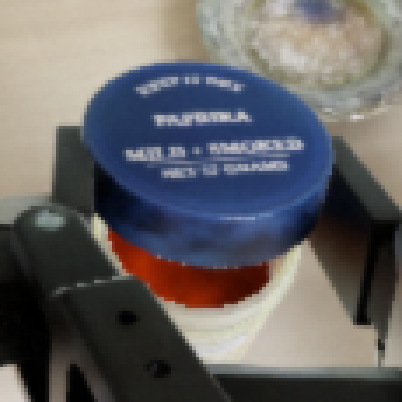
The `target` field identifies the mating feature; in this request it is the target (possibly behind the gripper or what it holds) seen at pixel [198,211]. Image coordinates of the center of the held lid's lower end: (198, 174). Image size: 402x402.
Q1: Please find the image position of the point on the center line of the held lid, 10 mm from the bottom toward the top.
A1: (205, 137)
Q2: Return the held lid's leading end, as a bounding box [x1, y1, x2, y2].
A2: [79, 102, 321, 268]
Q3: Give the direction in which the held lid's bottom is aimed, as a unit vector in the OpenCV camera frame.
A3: [-0.05, 0.85, 0.53]
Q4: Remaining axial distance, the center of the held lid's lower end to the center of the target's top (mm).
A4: 12 mm
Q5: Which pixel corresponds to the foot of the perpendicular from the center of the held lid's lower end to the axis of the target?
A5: (204, 189)
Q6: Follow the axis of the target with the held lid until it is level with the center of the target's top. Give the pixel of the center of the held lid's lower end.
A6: (192, 197)
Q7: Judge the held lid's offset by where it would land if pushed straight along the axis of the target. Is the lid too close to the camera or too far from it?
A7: Too far
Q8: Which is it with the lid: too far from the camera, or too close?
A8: Too far from the camera, 3 mm.
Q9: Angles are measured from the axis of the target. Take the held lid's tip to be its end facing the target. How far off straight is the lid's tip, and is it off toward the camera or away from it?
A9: 22°, toward the camera
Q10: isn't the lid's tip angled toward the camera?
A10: yes
